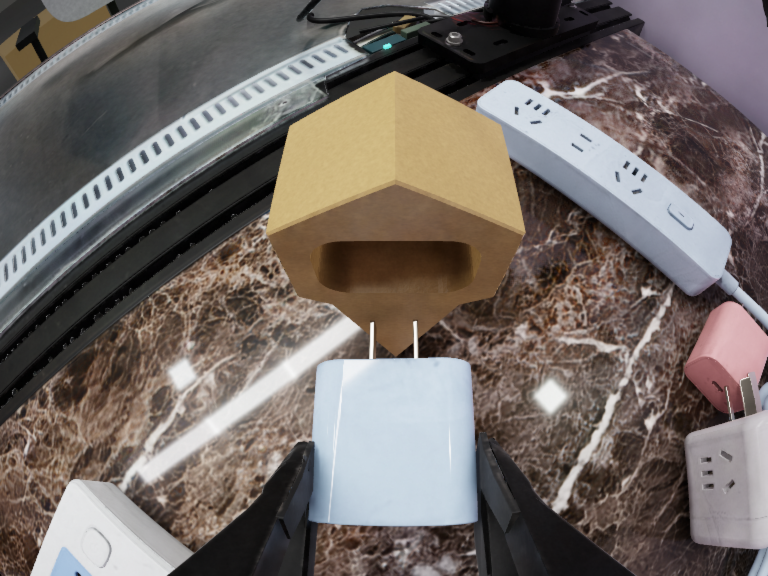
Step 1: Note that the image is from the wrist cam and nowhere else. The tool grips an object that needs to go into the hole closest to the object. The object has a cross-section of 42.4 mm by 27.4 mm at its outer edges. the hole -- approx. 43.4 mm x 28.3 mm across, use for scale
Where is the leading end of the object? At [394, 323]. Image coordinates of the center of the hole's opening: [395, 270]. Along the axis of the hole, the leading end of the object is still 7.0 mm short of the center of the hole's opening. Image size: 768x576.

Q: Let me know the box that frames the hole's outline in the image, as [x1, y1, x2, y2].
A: [310, 240, 481, 293]
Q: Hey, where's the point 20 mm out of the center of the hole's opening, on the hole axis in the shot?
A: [395, 343]
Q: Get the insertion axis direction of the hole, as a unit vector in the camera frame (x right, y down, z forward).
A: [0.01, -0.90, 0.44]
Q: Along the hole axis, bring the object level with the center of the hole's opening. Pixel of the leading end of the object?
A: [394, 301]
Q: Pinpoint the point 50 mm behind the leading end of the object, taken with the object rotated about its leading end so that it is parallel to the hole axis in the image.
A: [392, 493]
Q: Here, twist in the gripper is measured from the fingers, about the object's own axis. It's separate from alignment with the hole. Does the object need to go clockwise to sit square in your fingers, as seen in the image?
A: Yes
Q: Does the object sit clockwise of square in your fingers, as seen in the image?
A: No
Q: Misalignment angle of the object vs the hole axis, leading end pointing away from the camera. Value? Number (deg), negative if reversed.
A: 3.7
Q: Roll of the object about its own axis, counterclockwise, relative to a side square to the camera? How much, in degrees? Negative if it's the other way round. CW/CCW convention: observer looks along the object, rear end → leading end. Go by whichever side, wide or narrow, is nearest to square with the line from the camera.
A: 3.0
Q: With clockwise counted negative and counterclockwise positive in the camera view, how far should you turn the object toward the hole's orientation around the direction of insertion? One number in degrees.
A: -2.8°
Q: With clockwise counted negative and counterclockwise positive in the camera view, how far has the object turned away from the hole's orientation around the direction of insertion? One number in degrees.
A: +2.8°
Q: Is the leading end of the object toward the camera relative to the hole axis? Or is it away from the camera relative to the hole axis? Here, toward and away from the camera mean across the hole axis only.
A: Away
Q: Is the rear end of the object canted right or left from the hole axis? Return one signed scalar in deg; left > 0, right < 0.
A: -0.3
